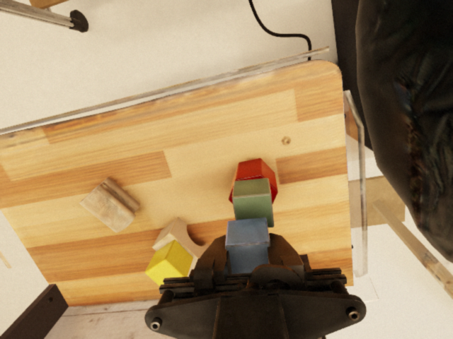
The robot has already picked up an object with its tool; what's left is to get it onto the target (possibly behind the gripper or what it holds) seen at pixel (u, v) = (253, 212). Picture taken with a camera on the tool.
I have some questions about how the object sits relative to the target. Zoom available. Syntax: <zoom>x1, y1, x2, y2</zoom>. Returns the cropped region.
<zoom>190, 170, 300, 280</zoom>
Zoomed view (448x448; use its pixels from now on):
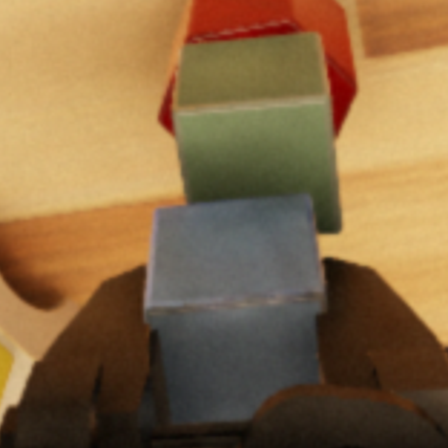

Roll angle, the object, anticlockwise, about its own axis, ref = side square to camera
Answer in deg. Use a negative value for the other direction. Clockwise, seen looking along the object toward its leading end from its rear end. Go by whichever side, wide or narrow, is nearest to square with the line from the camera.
-1.9

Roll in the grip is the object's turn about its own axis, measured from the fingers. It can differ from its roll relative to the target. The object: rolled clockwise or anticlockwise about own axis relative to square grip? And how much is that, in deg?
Clockwise, 0.8 deg

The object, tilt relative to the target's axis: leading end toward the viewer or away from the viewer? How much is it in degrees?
Away, 0.6 deg

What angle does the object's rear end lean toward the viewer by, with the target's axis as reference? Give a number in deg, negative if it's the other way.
0.6

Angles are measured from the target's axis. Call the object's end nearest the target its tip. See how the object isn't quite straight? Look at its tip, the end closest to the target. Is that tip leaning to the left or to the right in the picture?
Left

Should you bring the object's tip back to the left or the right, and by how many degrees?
The right, 5.3°

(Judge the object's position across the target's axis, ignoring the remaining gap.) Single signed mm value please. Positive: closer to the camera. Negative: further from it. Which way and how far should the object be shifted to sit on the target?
17.7

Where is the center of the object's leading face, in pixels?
(237, 262)

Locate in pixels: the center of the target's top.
(257, 174)

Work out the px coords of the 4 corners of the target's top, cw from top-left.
(169, 108), (332, 96), (342, 237), (188, 245)

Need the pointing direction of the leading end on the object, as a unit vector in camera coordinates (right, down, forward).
[0.00, -0.36, 0.93]

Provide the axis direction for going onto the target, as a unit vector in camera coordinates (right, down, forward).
[0.09, -0.37, 0.92]

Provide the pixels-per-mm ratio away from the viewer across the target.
4.7

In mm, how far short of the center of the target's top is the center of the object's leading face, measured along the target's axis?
2.8 mm

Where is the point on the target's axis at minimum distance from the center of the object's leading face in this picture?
(257, 182)

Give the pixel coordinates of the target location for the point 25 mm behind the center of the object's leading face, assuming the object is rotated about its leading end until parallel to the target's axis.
(235, 357)

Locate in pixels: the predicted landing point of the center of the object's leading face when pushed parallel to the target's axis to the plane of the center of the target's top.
(237, 253)
